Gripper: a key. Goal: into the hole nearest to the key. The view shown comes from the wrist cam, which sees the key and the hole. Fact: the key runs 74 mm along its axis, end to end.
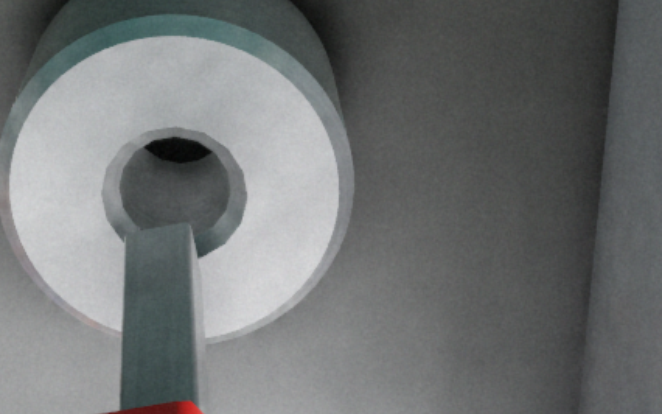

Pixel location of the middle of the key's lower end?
[163, 253]
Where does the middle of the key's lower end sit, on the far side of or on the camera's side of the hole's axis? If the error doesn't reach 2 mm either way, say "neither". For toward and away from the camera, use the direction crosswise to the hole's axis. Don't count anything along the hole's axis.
Far side
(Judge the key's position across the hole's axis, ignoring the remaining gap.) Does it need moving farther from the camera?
No.
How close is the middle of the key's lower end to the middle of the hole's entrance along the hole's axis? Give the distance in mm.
5 mm
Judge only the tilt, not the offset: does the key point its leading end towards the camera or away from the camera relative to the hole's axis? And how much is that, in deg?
6° towards
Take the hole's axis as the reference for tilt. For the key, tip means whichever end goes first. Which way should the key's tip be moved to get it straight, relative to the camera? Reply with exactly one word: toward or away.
away
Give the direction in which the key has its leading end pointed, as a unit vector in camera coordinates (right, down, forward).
[-0.05, -0.51, 0.86]
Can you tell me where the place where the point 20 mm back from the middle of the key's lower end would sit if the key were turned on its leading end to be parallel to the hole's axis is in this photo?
[155, 333]
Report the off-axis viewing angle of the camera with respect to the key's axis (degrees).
31
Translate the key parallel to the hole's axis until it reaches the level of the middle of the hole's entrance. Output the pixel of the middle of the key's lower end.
[164, 234]
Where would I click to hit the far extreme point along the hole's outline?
[169, 256]
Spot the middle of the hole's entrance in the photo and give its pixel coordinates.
[174, 195]
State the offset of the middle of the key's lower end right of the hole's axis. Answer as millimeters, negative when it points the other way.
-1
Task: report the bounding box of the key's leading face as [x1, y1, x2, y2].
[123, 219, 202, 286]
